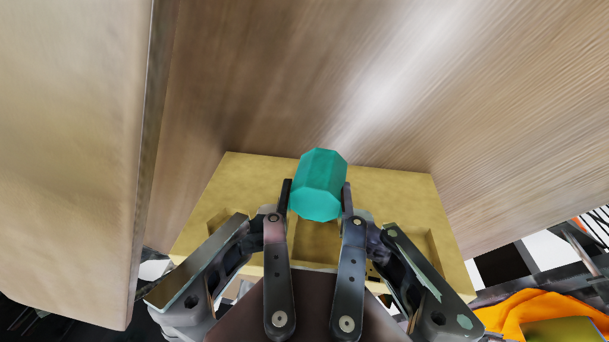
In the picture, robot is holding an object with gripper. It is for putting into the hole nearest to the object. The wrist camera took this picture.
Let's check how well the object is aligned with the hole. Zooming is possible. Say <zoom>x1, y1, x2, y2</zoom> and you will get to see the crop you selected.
<zoom>220, 130, 380, 290</zoom>
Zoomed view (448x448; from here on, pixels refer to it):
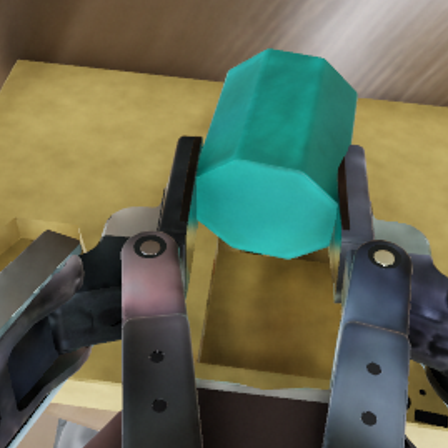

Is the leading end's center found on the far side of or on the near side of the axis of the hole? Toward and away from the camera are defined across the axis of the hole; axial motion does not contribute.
far side

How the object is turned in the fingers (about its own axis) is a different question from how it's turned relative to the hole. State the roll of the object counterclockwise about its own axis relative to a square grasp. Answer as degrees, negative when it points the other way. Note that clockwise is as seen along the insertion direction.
-8

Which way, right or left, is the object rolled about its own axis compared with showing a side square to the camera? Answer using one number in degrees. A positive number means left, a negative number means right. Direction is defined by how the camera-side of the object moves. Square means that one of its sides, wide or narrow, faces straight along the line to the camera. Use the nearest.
4

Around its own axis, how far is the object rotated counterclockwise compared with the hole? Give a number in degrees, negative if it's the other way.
-5

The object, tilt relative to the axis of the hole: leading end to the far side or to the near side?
far side

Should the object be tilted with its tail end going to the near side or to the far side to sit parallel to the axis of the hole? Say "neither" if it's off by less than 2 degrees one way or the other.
far side
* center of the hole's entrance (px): [277, 299]
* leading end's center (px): [273, 194]
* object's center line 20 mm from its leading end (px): [279, 149]
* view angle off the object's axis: 38 degrees
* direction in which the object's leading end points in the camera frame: [-0.04, 0.69, 0.72]

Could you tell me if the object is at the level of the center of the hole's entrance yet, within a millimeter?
no
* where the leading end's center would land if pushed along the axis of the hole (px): [267, 237]
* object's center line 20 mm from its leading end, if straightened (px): [279, 147]
